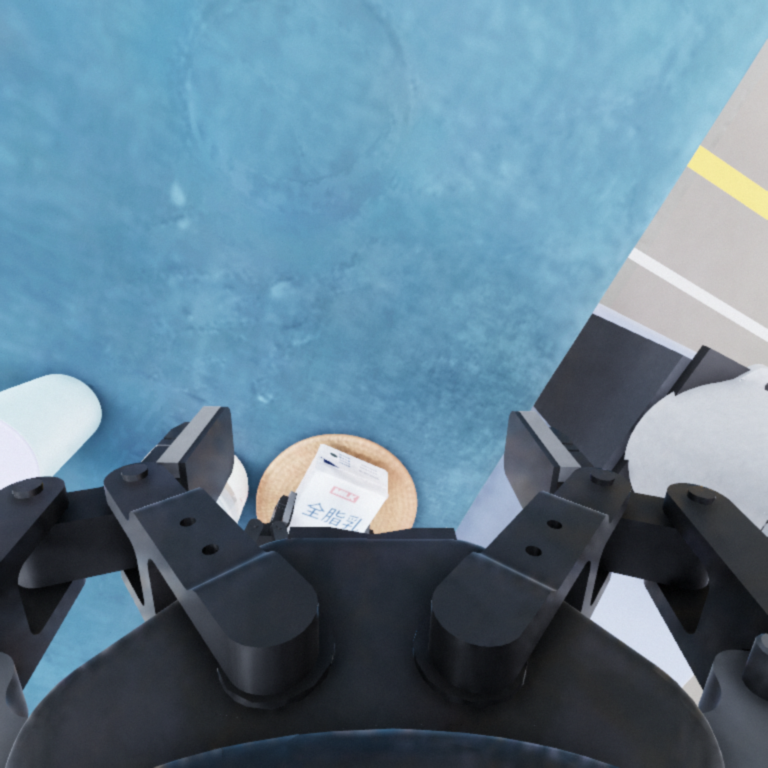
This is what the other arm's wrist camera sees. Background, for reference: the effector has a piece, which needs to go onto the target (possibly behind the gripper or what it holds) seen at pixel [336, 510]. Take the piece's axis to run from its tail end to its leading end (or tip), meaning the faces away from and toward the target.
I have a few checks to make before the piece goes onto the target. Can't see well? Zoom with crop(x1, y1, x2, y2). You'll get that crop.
crop(150, 340, 470, 660)
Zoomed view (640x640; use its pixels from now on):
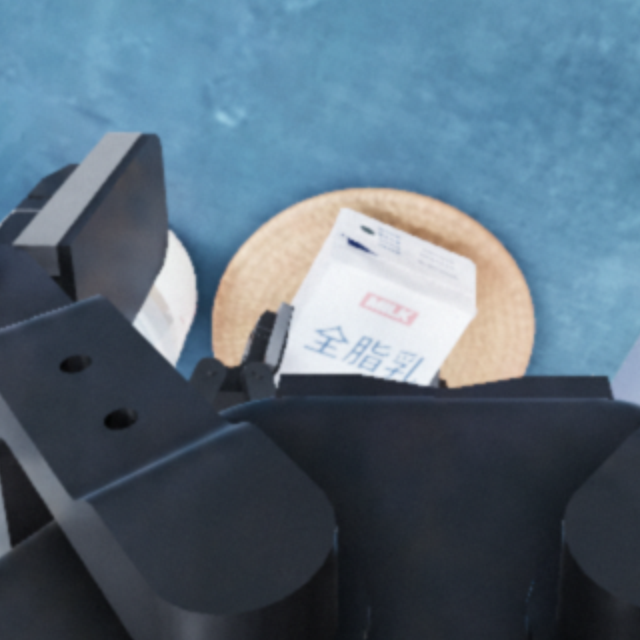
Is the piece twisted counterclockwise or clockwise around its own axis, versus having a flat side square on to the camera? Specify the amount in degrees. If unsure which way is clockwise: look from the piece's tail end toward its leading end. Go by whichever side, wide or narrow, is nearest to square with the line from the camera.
Clockwise, 17.4°
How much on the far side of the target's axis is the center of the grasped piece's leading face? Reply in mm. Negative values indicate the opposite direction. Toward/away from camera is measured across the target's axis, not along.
-17.9
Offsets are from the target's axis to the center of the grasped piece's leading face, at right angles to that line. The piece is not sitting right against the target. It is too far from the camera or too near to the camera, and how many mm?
Too near to the camera, by 17.9 mm.
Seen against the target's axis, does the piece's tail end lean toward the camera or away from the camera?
Away
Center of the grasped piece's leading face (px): (359, 317)
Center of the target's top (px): (372, 340)
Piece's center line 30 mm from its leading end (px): (352, 363)
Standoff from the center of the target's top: 9.2 mm
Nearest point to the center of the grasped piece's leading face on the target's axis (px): (371, 352)
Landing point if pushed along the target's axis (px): (361, 307)
